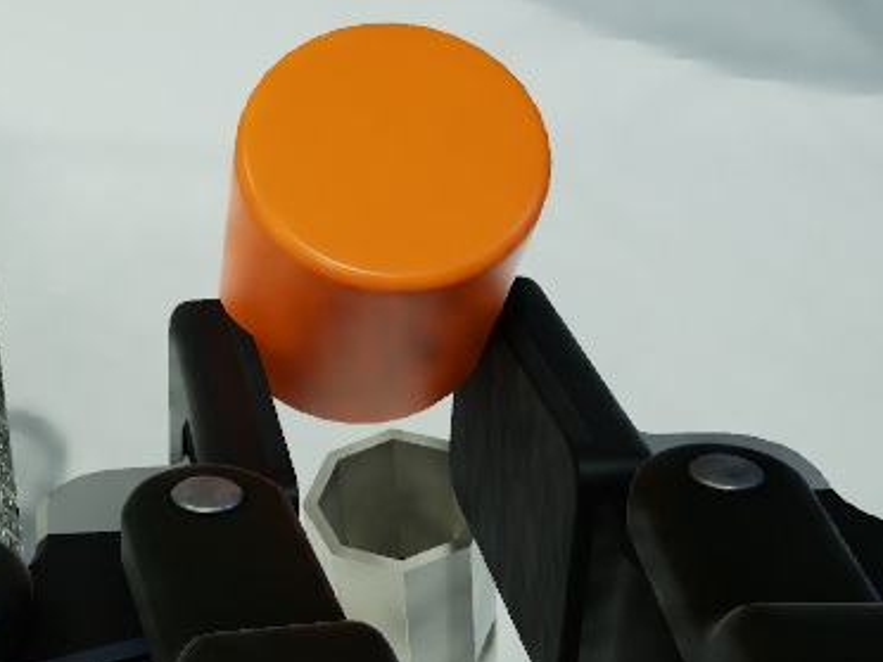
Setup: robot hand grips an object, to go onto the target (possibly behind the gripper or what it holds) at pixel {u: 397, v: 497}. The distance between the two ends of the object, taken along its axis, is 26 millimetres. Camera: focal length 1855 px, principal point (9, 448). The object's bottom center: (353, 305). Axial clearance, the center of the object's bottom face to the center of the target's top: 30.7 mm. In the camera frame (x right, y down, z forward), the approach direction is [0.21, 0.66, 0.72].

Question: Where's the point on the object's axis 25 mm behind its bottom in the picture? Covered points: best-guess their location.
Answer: (391, 156)
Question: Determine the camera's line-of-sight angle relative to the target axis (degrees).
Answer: 40°
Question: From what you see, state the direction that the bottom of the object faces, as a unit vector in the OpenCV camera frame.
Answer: [0.05, 0.39, 0.92]
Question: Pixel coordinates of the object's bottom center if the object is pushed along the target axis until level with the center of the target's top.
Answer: (376, 520)
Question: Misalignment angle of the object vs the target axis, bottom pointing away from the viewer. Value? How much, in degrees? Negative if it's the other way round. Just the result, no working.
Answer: 19
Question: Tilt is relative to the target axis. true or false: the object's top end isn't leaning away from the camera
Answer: true
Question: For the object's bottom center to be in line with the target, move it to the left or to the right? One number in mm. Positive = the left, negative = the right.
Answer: -2
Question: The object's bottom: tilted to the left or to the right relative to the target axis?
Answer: left
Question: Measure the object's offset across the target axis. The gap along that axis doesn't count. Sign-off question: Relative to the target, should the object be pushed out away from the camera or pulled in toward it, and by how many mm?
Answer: Out away from the camera, 3 mm
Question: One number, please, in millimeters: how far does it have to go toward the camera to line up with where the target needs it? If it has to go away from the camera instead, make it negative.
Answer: -3 mm
